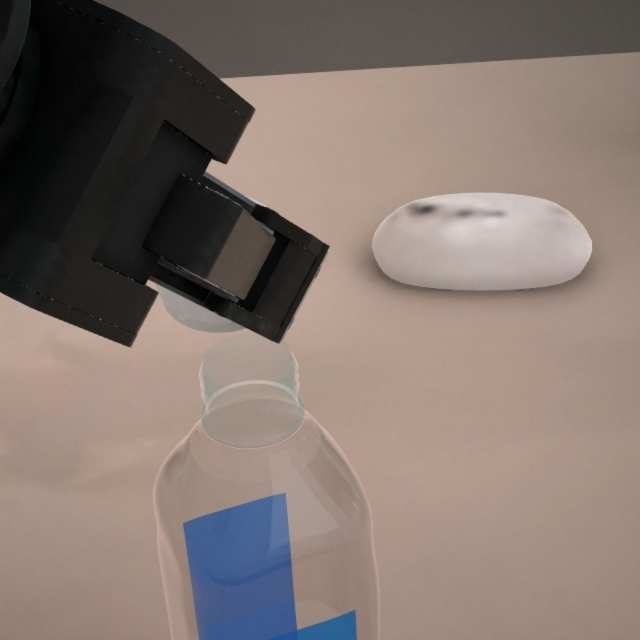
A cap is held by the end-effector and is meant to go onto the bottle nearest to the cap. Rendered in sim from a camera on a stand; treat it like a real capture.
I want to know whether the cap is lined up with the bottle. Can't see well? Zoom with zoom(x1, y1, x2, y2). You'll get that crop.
zoom(120, 240, 360, 480)
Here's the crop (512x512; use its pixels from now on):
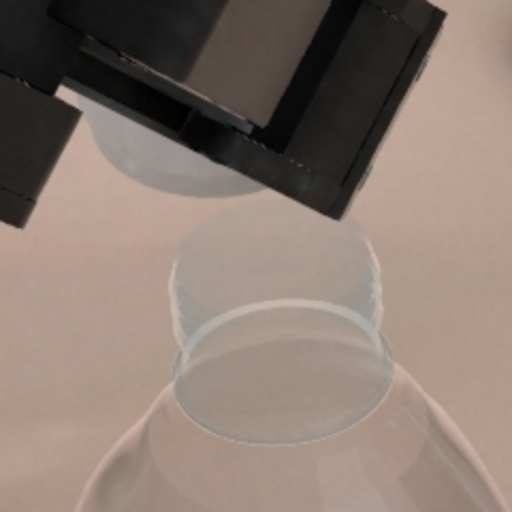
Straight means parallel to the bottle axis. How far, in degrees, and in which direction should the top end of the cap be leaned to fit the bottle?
6.4° to the left
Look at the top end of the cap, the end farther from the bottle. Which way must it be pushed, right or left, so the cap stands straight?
Left
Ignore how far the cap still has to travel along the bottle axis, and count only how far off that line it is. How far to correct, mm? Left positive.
-6.6 mm
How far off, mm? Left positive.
6.6 mm
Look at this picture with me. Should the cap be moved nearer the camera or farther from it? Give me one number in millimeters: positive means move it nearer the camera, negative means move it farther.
+6.6 mm
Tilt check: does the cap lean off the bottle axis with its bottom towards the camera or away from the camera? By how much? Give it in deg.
Away, 5.0°
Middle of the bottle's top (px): (273, 270)
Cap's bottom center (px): (206, 125)
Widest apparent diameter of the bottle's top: 211 px
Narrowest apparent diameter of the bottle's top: 123 px
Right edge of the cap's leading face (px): (322, 124)
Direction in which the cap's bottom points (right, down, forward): [-0.08, 0.78, 0.63]
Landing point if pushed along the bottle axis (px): (219, 245)
